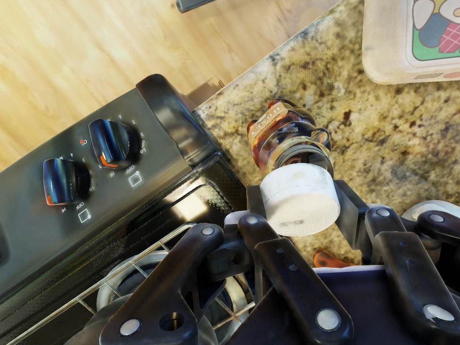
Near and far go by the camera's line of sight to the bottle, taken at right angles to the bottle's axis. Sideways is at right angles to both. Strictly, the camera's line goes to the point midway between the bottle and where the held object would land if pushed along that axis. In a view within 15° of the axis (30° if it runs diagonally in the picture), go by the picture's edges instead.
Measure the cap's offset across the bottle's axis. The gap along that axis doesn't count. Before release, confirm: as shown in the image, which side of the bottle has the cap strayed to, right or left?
Left

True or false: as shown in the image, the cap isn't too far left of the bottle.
False

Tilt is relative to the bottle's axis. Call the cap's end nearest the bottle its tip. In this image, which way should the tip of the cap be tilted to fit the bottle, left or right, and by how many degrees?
Left, 11 degrees

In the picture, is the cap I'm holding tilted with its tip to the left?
No

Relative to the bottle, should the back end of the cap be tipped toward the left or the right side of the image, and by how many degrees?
Toward the right side, 11 degrees

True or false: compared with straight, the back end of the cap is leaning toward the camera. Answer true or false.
false

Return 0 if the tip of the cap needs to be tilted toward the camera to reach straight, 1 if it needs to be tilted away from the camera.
1
